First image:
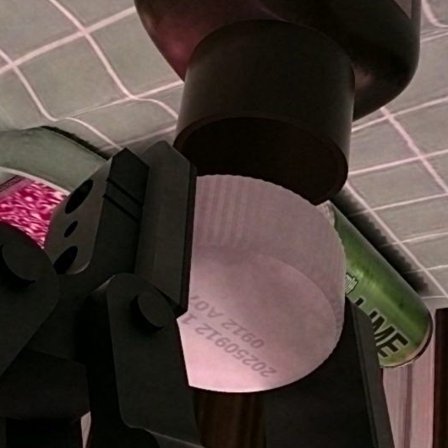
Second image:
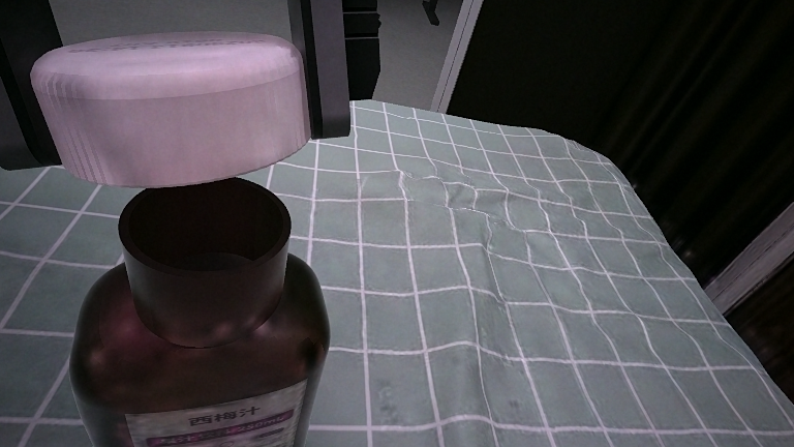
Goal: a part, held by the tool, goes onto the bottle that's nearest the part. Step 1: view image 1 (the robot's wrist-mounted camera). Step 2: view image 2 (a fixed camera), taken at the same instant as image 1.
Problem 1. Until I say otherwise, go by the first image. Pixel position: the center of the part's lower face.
[232, 260]

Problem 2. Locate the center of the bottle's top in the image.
[259, 166]

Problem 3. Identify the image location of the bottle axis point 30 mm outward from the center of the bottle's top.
[239, 306]

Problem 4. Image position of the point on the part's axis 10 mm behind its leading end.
[226, 301]

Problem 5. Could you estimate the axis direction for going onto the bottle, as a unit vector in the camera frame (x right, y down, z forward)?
[0.12, -0.89, 0.43]

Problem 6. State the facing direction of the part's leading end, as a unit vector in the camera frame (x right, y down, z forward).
[0.09, -0.73, 0.68]

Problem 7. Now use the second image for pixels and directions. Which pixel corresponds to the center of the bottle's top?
[210, 219]

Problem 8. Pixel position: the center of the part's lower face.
[198, 140]

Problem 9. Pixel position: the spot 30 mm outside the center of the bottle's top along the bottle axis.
[207, 91]

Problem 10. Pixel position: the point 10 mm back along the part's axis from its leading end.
[184, 85]

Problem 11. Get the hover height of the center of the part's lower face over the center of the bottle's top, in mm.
21 mm

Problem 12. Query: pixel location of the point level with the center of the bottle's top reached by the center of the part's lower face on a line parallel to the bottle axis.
[201, 225]

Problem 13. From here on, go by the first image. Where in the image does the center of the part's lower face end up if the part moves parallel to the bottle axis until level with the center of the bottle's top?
[246, 165]

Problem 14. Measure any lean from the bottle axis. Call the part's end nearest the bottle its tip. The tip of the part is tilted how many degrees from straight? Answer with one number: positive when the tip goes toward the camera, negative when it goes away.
-17°

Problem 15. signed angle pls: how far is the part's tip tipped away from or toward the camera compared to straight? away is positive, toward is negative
+17°

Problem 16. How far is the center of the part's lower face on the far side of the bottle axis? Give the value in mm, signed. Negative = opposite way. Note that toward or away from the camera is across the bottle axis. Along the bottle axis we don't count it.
0

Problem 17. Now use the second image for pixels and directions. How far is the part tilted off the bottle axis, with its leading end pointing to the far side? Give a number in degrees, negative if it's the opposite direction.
-13
